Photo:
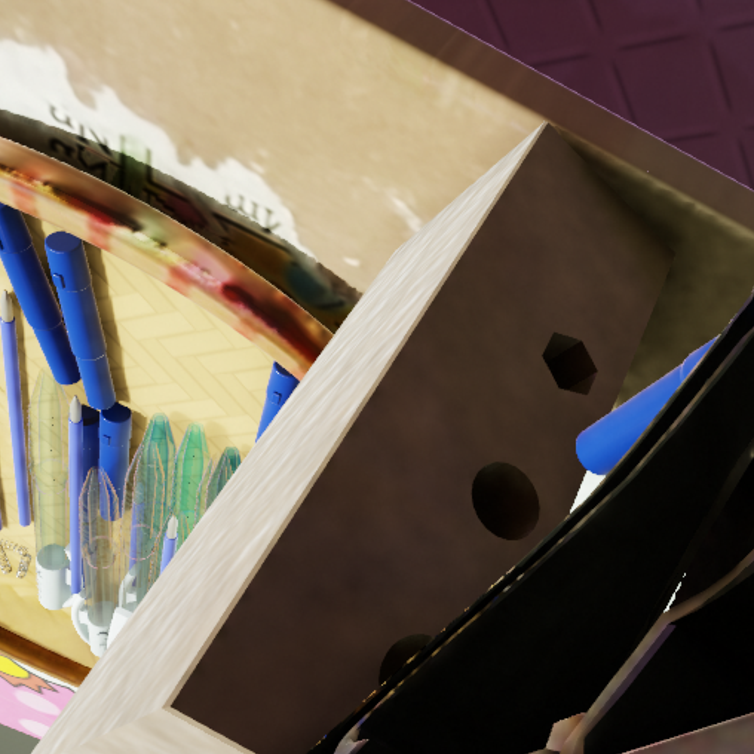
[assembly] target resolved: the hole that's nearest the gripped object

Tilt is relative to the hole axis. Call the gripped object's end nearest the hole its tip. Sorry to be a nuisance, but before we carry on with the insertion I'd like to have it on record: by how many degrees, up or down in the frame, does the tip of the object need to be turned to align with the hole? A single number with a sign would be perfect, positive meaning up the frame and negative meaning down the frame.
+4°
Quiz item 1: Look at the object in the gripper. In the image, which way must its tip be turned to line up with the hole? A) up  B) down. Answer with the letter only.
A
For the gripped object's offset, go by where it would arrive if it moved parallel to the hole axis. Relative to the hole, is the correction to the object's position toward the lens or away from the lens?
Away from the lens
